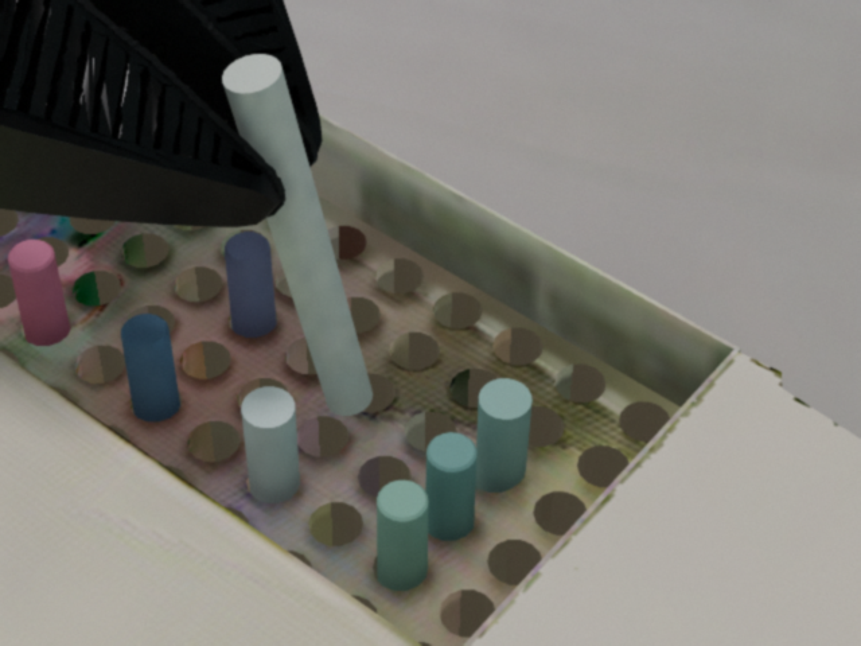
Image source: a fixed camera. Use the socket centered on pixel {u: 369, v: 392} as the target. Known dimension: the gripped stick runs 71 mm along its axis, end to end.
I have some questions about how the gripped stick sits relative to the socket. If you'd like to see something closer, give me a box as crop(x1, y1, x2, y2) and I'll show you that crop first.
crop(210, 250, 460, 500)
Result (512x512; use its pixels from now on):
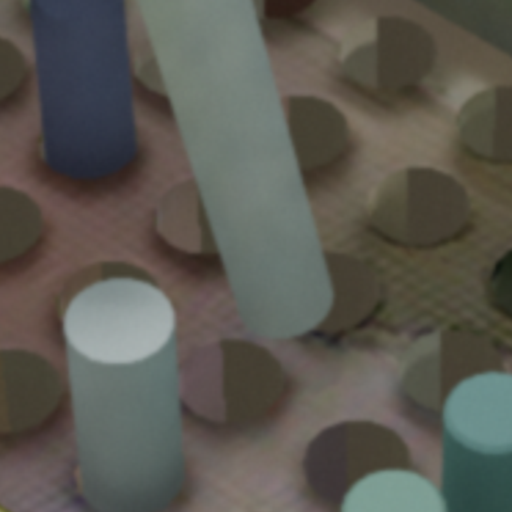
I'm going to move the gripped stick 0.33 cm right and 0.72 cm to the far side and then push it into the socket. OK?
No. Tilt the gripped stick's upper end 10.0° right, pivoting on its bottom. Then make that move, and guide it straight in.
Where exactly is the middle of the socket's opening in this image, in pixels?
[327, 291]
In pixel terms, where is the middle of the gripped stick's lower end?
[287, 305]
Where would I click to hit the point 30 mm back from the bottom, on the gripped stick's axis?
[210, 51]
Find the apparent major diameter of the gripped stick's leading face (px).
96 px
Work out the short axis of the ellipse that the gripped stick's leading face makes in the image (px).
70 px
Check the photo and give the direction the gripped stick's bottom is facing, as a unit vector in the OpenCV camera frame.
[0.16, 0.68, 0.72]
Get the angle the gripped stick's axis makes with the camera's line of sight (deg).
42.3°
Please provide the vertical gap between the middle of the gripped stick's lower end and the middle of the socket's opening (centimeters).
0.70 cm
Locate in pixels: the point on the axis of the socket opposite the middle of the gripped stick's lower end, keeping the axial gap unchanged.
[325, 237]
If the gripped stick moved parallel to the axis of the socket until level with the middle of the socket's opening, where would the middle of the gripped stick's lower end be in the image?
[289, 358]
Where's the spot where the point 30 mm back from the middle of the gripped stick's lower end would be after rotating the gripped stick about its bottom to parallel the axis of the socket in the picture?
[279, 54]
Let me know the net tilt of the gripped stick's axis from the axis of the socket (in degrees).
10.1°
